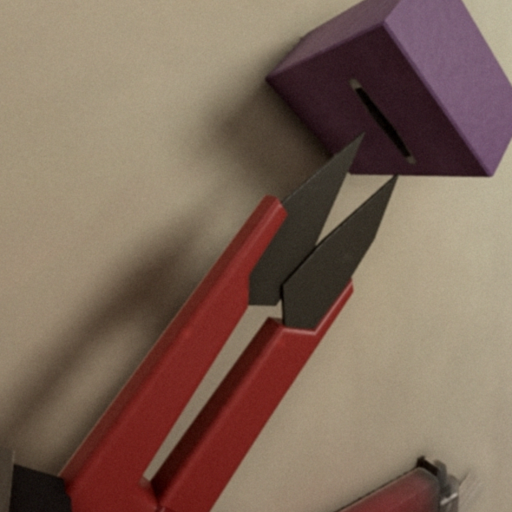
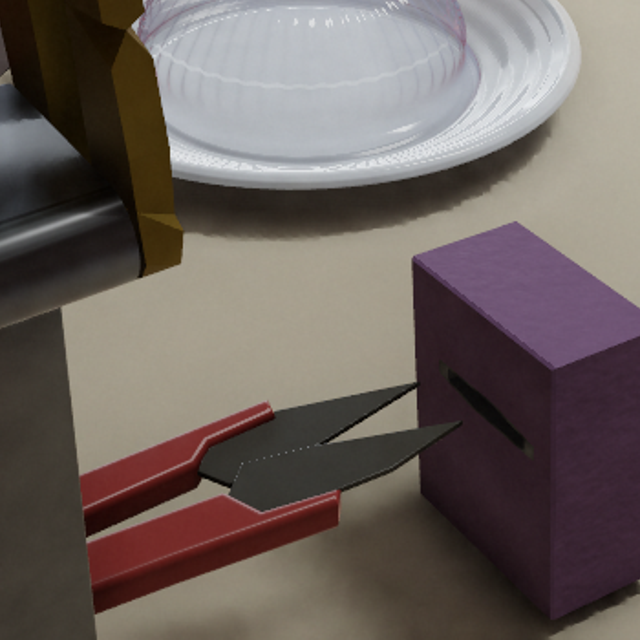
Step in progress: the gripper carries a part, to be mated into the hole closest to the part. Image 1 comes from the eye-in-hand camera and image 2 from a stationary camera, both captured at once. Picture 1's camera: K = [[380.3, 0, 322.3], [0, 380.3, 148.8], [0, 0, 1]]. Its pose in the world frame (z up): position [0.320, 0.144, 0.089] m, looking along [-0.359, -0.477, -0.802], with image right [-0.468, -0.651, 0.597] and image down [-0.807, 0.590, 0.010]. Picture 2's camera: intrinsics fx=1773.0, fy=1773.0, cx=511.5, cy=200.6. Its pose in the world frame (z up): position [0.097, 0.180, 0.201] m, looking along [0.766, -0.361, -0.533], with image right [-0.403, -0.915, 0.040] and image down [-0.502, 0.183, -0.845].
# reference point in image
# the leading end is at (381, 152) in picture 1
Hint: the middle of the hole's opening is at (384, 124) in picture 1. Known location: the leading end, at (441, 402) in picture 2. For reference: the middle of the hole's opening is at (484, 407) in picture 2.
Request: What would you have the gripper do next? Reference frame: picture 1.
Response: Shift the part 2.9 mm left and 3.5 mm farther from the camera. Then push it straight in.
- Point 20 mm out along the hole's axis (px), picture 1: (334, 195)
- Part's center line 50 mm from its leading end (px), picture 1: (210, 399)
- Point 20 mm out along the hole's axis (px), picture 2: (370, 452)
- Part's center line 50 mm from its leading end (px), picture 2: (123, 522)
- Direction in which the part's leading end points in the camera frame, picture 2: [0.83, -0.27, 0.48]
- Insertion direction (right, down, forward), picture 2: [0.83, -0.27, 0.49]
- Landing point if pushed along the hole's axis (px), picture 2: (486, 385)
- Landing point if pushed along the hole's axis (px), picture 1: (401, 124)
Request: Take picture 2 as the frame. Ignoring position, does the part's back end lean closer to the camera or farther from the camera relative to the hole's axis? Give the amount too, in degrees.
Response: Farther, 1°
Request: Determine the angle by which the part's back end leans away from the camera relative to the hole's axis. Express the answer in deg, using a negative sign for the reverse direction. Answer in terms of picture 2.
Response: 1
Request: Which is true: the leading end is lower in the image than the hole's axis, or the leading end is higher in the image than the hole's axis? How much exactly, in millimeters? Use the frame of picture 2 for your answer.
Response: Higher, 3.1 mm
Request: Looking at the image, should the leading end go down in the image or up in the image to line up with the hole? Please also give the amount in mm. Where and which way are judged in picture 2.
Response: Down, 3.1 mm
